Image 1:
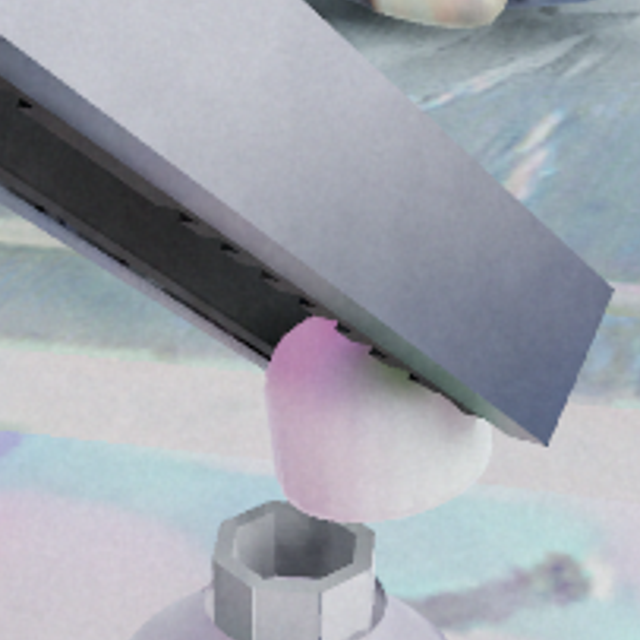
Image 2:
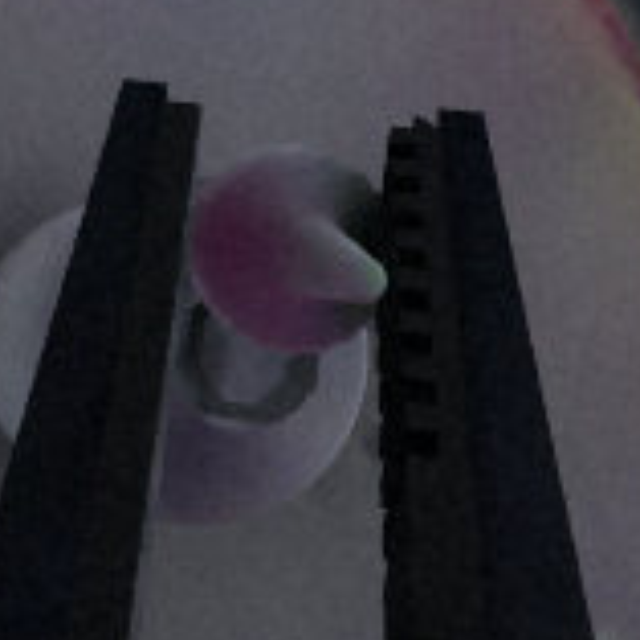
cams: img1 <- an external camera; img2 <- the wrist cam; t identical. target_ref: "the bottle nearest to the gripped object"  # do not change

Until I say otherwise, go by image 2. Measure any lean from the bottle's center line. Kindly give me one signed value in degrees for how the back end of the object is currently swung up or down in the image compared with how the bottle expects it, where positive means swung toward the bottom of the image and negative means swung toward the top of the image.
+8°
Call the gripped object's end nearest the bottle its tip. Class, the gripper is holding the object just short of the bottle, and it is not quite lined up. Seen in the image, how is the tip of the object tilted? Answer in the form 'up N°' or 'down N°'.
up 8°
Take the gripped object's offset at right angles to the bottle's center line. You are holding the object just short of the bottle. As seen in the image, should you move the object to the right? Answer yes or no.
No
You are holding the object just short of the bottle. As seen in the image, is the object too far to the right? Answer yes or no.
Yes
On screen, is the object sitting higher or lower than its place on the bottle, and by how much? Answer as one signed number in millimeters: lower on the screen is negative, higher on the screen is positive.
+9 mm
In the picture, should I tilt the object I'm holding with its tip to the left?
Yes
